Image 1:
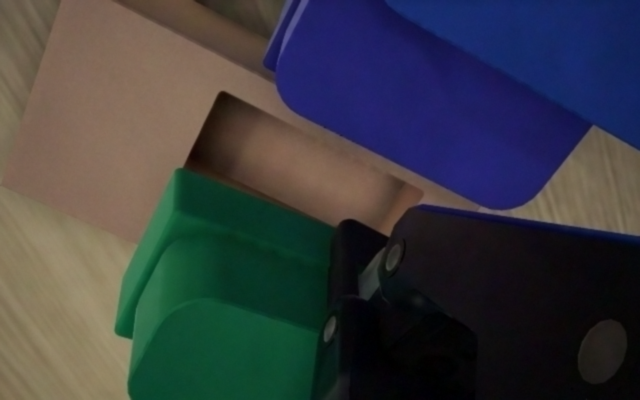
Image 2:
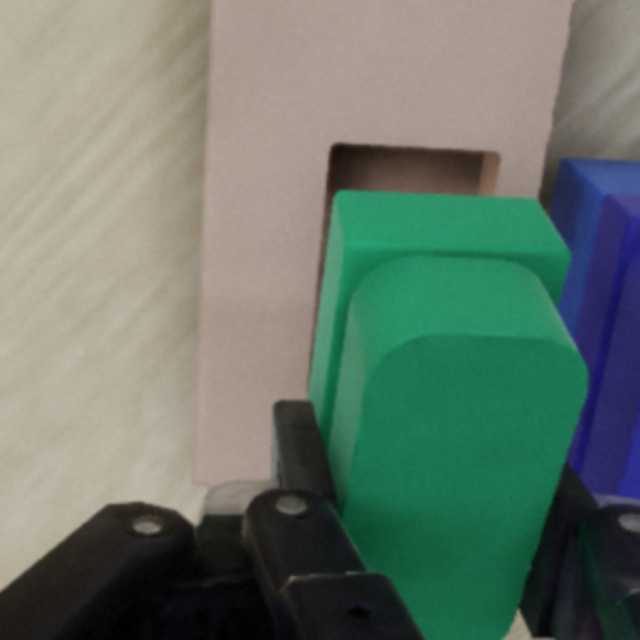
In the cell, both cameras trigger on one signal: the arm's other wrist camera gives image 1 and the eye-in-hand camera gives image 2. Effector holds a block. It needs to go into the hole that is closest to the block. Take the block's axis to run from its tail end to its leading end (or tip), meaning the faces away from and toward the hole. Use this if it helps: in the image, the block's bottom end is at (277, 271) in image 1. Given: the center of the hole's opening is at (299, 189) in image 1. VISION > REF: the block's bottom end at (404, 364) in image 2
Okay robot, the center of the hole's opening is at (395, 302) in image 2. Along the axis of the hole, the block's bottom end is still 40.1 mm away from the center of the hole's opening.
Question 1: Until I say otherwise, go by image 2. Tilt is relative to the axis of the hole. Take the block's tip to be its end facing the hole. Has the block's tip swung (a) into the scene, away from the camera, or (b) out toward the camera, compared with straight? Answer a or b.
b

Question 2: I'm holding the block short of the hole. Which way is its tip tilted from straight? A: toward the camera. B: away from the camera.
A
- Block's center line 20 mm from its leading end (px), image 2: (422, 434)
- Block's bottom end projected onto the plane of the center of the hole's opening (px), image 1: (288, 188)
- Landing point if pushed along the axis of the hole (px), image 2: (389, 288)
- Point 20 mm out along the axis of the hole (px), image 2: (402, 337)
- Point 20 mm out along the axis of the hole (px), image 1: (296, 225)
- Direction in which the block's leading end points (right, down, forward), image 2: [0.05, -0.57, 0.82]
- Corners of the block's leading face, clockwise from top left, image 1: (176, 165), (423, 261), (357, 355), (120, 281)
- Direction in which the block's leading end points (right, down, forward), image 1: [-0.17, -0.49, 0.86]
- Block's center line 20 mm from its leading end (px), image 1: (288, 327)

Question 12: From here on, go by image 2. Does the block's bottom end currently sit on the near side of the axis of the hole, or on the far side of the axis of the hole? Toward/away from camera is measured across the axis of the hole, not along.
Near side

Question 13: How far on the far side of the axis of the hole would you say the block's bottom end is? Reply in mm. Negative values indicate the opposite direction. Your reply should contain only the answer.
-3.2

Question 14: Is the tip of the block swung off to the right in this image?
No.

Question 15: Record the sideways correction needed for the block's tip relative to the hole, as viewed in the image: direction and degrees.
Right, 2°

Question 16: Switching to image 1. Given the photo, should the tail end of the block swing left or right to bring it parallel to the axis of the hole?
Left
